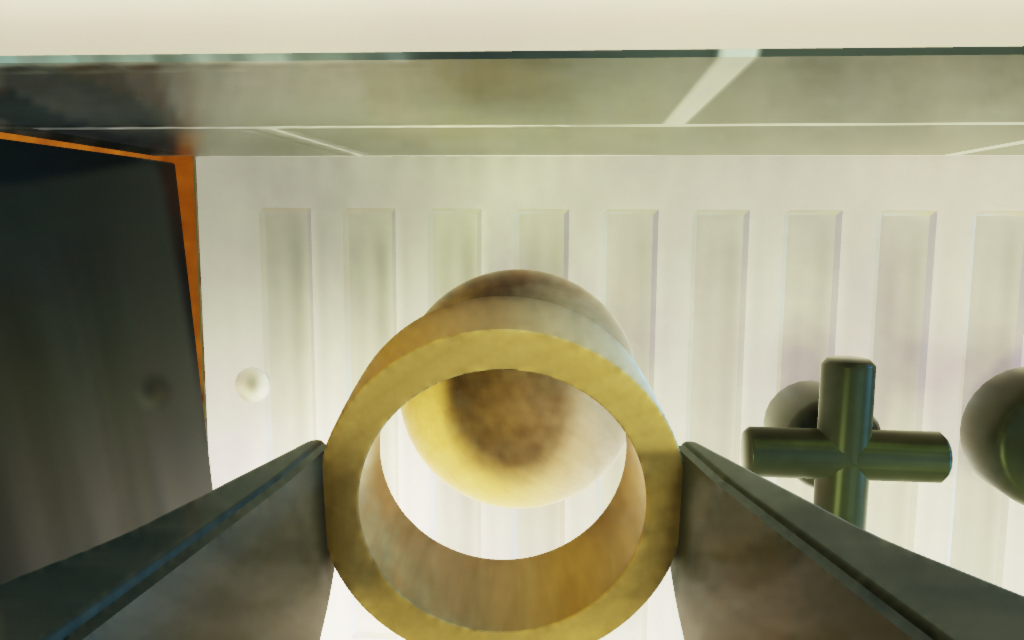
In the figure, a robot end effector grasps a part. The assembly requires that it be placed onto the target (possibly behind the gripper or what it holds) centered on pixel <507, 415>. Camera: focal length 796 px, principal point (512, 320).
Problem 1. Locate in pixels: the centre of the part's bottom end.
(503, 449)
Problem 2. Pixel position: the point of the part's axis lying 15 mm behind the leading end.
(502, 505)
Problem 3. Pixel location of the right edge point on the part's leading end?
(661, 447)
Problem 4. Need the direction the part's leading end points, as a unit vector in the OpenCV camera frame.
[-0.01, -0.25, 0.97]
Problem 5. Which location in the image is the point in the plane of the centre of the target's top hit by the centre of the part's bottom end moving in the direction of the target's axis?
(512, 422)
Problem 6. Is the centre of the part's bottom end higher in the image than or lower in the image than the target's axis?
Lower
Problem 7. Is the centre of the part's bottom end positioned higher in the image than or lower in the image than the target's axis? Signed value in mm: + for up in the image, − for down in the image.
-1.0
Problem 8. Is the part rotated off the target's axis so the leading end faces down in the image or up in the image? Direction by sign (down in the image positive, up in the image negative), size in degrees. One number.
-8
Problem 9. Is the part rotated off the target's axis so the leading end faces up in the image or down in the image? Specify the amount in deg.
Up, 8°
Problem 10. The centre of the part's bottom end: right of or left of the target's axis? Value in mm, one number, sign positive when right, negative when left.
0.7
